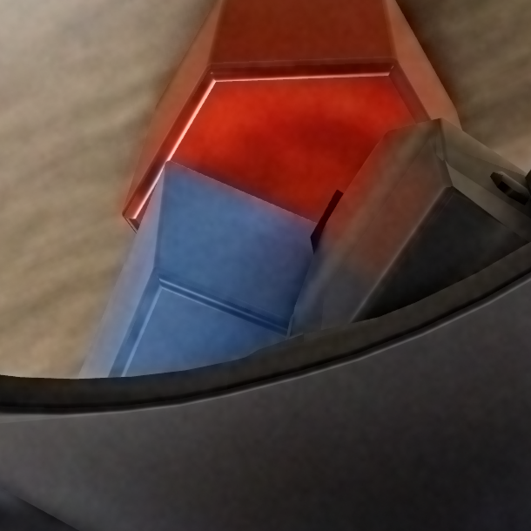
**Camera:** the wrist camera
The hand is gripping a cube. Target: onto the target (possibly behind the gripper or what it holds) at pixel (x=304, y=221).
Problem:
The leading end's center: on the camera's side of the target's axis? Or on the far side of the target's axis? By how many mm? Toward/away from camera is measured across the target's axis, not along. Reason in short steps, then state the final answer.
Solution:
Leading end at (256, 349), target at (304, 221)
Gap along the axis ≈ 31.9 mm
Pushed straight on, it lands at (265, 218)
Its miss has a component of 1.7 px towards the camera
Scale that way ≈ 7.84 px/mm
Offset = 1.7 / 7.84 = 0.2 mm
Final answer: 0.2 mm to the camera's side

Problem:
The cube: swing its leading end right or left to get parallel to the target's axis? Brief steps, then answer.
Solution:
Leading end at (256, 349)
10 mm back along its center line: (259, 393)
If it were straight, that would be at (253, 403)
The difference has a component of 6.3 px right
At about 11.06 px/mm, that's 6.3 / 11.06 = 0.6 mm
Its tail end leans asin(0.6 / 10) = 3° that way, so its leading end points left
Final answer: right

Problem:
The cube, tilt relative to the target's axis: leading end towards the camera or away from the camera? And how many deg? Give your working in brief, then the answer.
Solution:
Leading end at (256, 349)
10 mm back along its center line: (259, 393)
If it were straight, that would be at (253, 403)
The difference has a component of 9.8 px towards the camera
At about 9.43 px/mm, that's 9.8 / 9.43 = 1.0 mm
Its tail end leans asin(1.0 / 10) = 6° that way, so its leading end points away from the camera
Final answer: 6° away
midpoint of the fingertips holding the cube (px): (339, 425)
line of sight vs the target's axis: 23°
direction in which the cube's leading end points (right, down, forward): [-0.06, -0.45, 0.89]
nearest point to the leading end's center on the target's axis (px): (304, 352)
